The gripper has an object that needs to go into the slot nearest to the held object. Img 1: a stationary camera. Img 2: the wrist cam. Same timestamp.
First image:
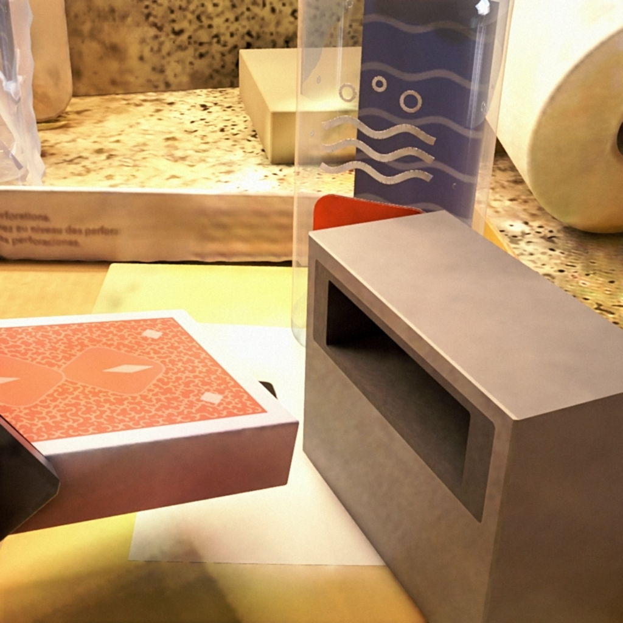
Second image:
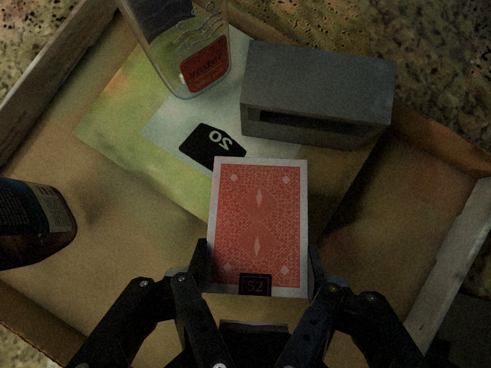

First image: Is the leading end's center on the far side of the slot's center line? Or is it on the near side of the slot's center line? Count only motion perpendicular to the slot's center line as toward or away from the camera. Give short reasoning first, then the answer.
The first image: leading end at (231, 388), slot at (388, 374)
The second image: leading end at (260, 162), slot at (308, 122)
Let g be the gap along the axis, d the offset away from the first image's camera, and s the offset downward in the first image
s ≈ -5.0 mm
In the first image it looks 40.5 mm out along the axis: 0.9 g + 0.44 d + 0.01 s = 40.5
In the second image it looks -30.4 mm across the axis (right is positive): -0.9 d + 0.45 s = -30.4
Solving: g = 29.8 mm, d = 31.3 mm
So: Far side

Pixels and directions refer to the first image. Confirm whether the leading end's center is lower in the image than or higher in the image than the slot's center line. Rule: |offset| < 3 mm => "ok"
Higher

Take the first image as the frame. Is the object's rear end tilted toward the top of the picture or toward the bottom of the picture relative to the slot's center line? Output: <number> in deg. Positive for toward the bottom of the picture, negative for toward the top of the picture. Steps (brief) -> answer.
Leading end at (231, 388)
50 mm back along its center line: (41, 410)
If it were straight, that would be at (36, 432)
The difference has a component of 19.0 px toward the top of the picture
At about 4.23 px/mm, that's 19.0 / 4.23 = 4.5 mm
Its rear end leans asin(4.5 / 50) = 5° that way, so its leading end points toward the bottom of the picture
So: -5

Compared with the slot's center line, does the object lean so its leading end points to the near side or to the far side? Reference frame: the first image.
Far side

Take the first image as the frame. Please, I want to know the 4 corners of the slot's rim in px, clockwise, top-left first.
(328, 277), (471, 413), (460, 492), (325, 344)

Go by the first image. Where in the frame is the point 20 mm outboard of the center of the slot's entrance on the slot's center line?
(313, 391)

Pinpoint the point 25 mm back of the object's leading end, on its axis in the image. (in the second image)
(259, 195)

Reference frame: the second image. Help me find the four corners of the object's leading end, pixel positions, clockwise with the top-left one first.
(214, 155), (307, 159), (303, 168), (216, 164)

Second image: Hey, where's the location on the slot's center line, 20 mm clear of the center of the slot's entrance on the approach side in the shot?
(304, 150)

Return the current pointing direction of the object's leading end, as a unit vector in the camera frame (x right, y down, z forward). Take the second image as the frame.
[0.05, -0.95, 0.31]

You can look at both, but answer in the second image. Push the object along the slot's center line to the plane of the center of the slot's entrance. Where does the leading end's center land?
(266, 123)

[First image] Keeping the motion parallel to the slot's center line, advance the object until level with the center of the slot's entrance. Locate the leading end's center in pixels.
(334, 366)

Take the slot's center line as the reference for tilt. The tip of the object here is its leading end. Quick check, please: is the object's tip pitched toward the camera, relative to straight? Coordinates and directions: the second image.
No
